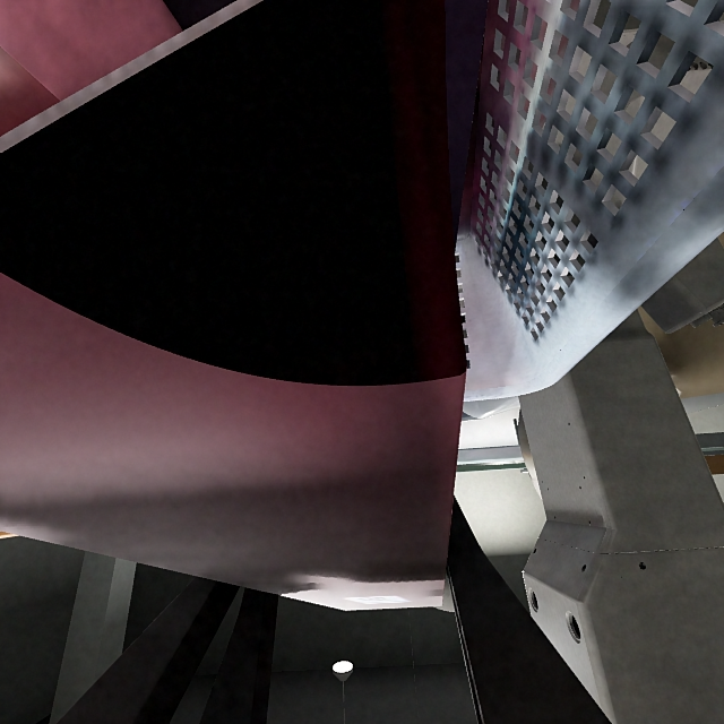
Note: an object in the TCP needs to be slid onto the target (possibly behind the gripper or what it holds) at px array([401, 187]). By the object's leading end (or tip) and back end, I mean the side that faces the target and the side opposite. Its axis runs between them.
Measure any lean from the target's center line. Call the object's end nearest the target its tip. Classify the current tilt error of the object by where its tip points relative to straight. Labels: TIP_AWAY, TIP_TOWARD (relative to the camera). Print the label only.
TIP_AWAY
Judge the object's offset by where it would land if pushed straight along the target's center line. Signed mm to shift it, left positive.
-28.3 mm
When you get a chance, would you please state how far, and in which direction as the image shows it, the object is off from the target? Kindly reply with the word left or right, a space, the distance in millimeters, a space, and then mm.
left 28.3 mm
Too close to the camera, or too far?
Too far.
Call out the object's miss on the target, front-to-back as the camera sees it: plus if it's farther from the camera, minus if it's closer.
+19.3 mm
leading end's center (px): (349, 413)
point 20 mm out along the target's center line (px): (406, 224)
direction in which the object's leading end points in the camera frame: [-0.03, -0.78, 0.62]
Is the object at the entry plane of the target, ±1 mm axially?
no
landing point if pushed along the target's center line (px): (341, 227)
